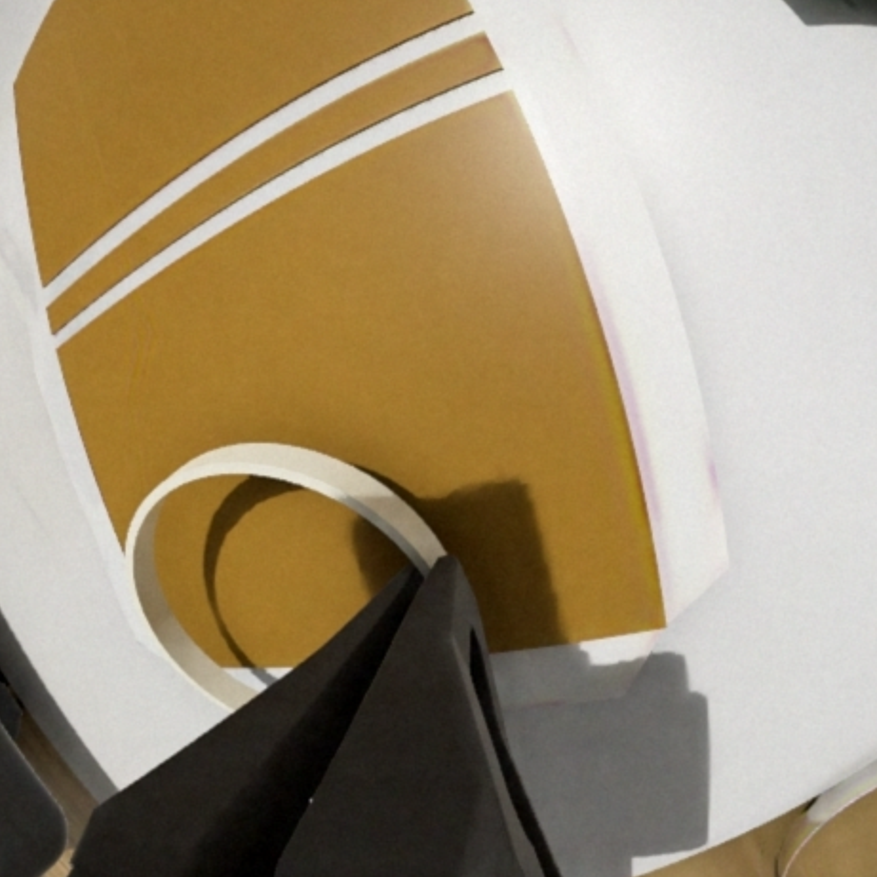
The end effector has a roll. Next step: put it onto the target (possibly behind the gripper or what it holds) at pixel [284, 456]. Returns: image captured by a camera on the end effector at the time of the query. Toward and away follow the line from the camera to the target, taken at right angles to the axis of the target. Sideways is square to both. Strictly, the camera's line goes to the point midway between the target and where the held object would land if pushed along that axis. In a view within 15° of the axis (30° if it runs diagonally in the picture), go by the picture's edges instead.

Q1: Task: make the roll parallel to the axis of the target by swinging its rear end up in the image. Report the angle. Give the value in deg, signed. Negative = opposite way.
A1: 13

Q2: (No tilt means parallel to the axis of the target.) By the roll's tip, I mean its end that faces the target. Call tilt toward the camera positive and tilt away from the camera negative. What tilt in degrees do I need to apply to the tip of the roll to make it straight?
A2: +2°

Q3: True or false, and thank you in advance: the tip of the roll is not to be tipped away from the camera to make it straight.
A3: True

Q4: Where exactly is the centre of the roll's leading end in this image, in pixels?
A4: (291, 603)

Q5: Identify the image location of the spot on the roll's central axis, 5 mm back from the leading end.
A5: (283, 616)

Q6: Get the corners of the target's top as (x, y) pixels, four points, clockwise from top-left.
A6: (51, 349), (512, 86), (670, 631), (172, 670)

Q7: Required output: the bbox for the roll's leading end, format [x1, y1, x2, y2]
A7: [146, 443, 464, 718]

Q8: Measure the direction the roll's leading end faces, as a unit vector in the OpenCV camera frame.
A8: [0.24, -0.45, 0.86]

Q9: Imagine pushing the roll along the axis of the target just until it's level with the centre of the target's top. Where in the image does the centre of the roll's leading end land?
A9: (319, 579)
